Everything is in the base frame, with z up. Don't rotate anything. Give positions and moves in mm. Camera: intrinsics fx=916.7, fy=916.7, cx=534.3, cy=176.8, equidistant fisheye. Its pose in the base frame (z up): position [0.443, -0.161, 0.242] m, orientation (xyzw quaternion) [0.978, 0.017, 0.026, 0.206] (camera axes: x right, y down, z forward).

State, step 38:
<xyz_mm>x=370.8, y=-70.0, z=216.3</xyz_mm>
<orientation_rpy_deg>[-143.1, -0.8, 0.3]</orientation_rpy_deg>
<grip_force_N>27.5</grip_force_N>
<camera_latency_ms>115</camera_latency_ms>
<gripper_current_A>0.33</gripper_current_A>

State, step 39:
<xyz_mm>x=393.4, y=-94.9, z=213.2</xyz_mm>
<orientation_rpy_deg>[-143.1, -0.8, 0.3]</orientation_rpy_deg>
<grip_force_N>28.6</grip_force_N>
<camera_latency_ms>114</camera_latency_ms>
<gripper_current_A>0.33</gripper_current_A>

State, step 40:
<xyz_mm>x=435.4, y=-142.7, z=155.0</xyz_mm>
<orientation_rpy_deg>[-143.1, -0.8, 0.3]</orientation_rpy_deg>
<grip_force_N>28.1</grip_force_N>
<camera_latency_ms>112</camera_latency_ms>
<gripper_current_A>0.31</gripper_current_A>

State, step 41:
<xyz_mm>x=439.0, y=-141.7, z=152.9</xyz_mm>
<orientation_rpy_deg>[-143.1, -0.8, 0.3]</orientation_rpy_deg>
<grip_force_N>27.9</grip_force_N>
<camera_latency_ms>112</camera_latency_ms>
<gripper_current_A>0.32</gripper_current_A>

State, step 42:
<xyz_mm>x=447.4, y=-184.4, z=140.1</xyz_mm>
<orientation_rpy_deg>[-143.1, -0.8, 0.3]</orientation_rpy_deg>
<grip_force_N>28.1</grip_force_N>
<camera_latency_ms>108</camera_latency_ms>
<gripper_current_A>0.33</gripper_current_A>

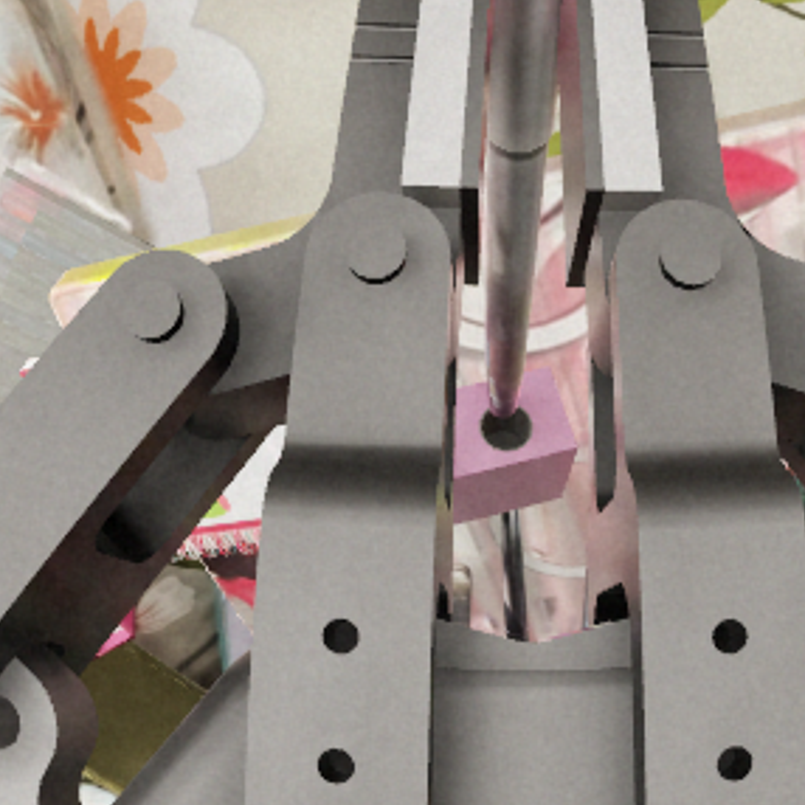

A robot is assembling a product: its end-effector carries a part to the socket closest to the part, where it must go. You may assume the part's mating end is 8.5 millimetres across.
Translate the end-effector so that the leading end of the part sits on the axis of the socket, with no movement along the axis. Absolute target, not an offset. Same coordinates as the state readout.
x=448.9, y=-184.9, z=140.9
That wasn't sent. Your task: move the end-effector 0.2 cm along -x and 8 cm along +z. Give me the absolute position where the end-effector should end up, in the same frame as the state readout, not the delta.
x=445.4, y=-184.4, z=220.1
